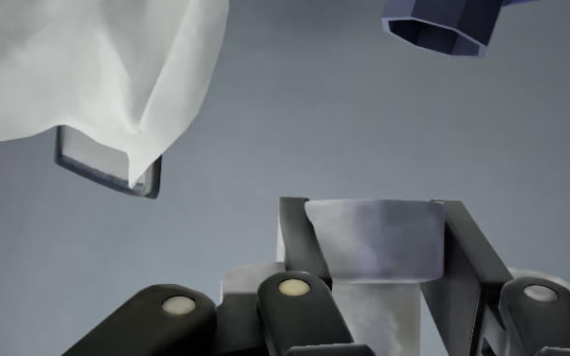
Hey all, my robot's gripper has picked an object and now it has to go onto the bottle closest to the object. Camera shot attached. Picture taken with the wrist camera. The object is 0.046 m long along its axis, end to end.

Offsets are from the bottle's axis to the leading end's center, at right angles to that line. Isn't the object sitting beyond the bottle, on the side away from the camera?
Yes
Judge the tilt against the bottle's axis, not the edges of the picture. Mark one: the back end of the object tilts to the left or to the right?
right
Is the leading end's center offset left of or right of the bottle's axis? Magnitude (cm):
Left, 0.03 cm
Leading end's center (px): (374, 202)
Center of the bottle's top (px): (433, 38)
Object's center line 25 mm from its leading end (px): (373, 325)
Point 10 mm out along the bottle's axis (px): (417, 84)
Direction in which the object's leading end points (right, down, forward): [0.02, -1.00, 0.08]
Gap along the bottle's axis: 3.55 cm
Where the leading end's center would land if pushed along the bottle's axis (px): (430, 41)
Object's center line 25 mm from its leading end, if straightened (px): (334, 317)
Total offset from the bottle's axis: 0.27 cm
